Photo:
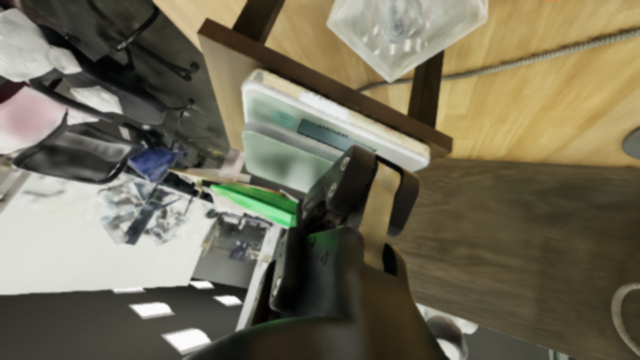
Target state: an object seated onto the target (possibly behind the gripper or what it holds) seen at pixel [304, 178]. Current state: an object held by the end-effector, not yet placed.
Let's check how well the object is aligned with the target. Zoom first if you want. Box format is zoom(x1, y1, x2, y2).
zoom(190, 50, 500, 360)
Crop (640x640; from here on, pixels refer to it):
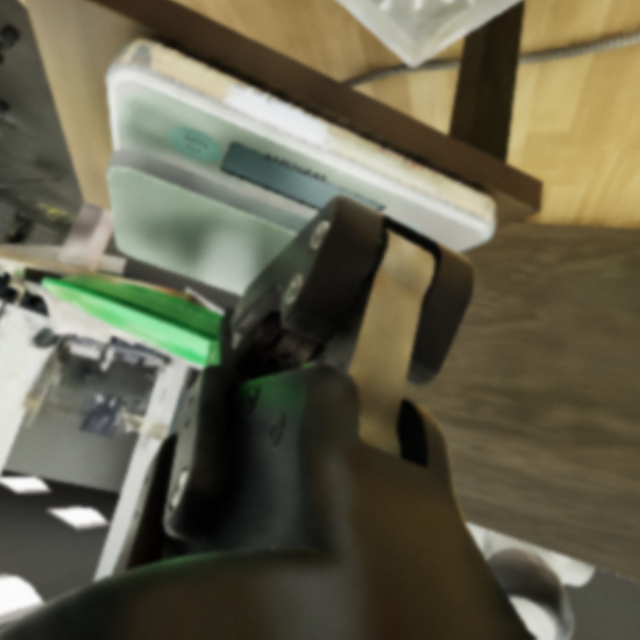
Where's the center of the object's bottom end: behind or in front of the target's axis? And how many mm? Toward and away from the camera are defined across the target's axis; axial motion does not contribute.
Hard to tell from this view: somewhere between 18.0 mm in front and 1.0 mm behind. A closer look or another angle would help.
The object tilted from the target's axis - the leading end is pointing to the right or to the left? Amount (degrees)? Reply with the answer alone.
6° right
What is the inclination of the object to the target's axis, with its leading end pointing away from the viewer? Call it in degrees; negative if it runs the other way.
0
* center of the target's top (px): (237, 265)
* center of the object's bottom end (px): (214, 330)
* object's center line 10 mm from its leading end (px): (206, 347)
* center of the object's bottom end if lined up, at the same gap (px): (215, 333)
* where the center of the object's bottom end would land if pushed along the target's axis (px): (236, 261)
